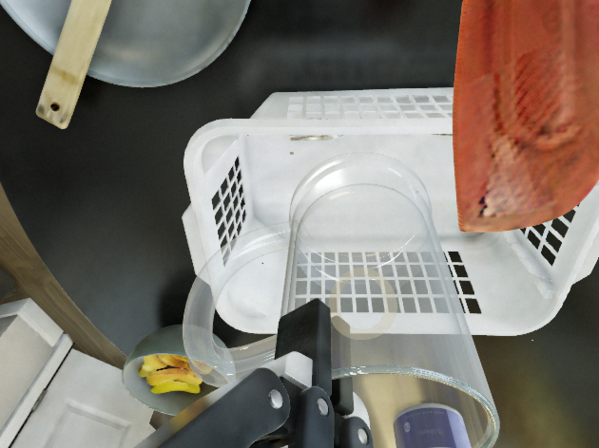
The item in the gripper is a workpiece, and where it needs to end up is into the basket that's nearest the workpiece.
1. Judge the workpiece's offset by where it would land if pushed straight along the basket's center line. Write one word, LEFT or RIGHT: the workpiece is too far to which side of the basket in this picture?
LEFT

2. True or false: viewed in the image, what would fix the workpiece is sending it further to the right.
True

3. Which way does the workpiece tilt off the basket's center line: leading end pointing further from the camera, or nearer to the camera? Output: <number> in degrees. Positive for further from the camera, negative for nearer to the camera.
-1

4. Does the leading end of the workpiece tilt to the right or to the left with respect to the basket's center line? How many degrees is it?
Right, 1°

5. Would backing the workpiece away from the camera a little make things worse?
No

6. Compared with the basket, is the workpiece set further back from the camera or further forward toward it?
Further forward

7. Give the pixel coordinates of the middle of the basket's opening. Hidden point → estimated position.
(390, 247)

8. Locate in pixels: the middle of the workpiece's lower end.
(358, 212)

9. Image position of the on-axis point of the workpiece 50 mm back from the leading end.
(362, 261)

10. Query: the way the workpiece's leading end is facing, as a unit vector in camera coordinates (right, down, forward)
[0.07, -0.60, 0.80]

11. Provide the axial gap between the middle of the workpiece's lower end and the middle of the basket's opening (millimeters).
2.5 mm

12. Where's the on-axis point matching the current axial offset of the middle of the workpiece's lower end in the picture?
(391, 250)

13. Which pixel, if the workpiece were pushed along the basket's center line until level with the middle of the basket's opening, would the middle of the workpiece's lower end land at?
(357, 210)

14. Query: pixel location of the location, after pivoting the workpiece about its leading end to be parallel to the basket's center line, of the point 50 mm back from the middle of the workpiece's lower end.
(364, 260)
